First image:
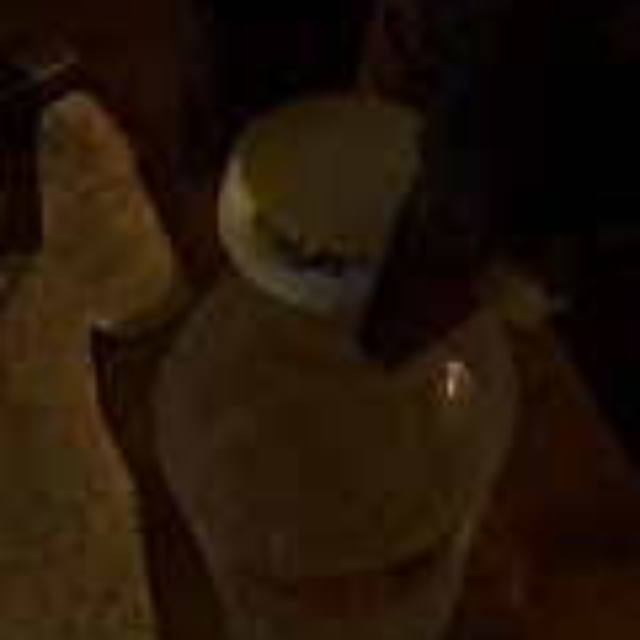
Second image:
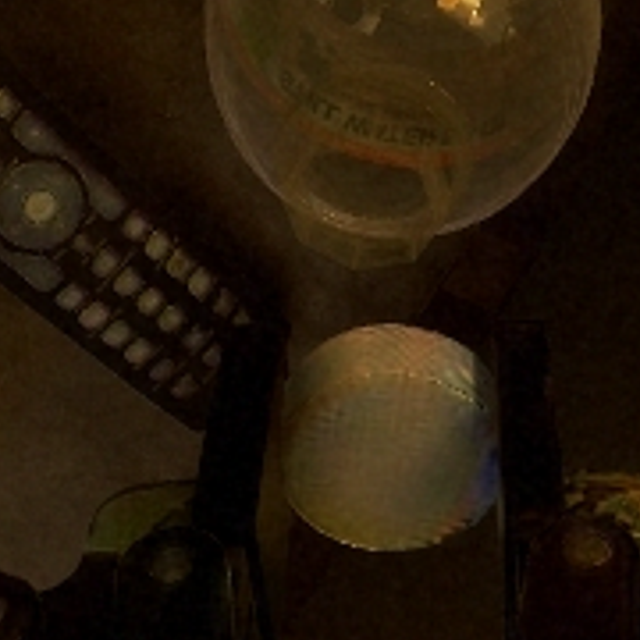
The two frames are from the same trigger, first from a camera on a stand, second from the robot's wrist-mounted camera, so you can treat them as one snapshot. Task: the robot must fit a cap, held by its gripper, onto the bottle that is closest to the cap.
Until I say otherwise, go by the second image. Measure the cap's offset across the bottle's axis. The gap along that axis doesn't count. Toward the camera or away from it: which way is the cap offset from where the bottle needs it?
Away
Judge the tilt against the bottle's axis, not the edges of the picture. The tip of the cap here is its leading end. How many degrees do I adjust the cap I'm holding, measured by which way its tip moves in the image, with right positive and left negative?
5°
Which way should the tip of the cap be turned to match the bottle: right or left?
Right
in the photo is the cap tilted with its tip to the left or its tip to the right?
left
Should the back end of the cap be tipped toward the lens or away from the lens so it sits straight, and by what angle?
Away from the lens, 9°
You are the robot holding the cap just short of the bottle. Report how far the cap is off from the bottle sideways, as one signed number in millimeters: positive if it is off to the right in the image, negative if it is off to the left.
+9.7 mm
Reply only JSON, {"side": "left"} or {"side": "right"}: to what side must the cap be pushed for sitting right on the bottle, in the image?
{"side": "left"}
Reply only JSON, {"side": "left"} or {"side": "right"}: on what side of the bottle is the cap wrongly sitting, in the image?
{"side": "right"}
